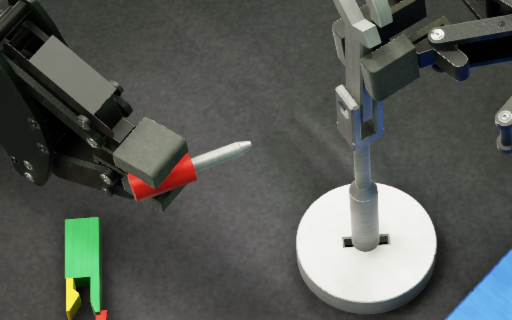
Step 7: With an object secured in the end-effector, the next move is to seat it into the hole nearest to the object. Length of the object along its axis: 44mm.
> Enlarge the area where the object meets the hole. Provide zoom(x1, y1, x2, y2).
zoom(120, 10, 400, 290)
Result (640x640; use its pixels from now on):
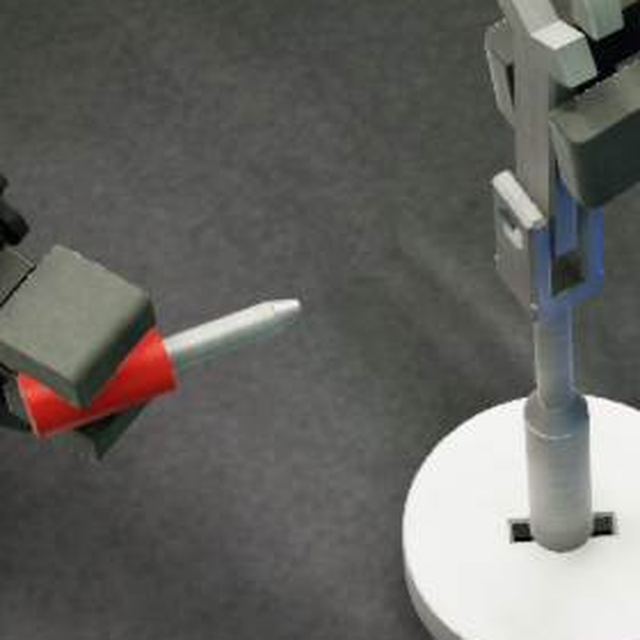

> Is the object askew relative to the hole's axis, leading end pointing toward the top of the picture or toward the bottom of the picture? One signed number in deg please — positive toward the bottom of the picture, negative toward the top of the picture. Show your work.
Leading end at (300,306)
30 mm back along its center line: (113,375)
If it were straight, that would be at (124,396)
The difference has a component of 24.3 px toward the top of the picture
At about 6.71 px/mm, that's 24.3 / 6.71 = 3.6 mm
Its rear end leans asin(3.6 / 30) = 7° that way, so its leading end points toward the bottom of the picture
Final answer: 7

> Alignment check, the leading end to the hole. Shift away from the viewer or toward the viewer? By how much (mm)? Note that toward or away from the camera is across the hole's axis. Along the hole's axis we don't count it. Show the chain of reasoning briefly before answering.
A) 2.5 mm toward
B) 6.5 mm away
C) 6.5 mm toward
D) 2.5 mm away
Leading end at (300,306), hole at (511,228)
Gap along the axis ≈ 36.7 mm
Pushed straight in, it lands at (510,199)
Its miss has a component of 11.5 px toward the viewer
Scale that way ≈ 1.77 px/mm
Offset = 11.5 / 1.77 = 6.5 mm
Final answer: B

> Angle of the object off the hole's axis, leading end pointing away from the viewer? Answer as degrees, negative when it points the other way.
-6

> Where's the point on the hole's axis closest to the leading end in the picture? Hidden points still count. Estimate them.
(304,334)
